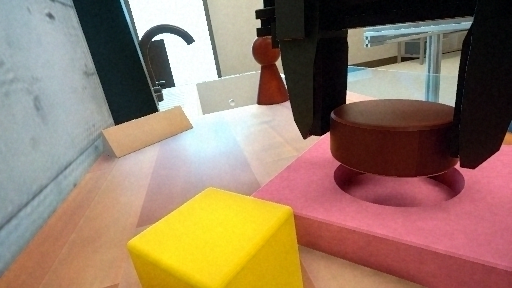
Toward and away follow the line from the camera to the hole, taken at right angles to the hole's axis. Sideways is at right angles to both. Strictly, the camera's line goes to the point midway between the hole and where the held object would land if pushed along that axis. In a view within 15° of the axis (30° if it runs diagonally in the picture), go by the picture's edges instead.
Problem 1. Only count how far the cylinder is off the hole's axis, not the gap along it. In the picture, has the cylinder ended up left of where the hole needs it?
Yes

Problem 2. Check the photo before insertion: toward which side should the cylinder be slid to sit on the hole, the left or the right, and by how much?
The right, 1.4 mm

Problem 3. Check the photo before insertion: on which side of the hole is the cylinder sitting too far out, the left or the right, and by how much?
The left, 1.4 mm

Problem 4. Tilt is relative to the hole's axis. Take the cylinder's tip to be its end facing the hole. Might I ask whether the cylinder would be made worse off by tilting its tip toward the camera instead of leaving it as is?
Yes

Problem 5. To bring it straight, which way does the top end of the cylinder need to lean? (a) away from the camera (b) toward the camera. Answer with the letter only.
b

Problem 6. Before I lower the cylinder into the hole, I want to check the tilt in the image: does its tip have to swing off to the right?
Yes
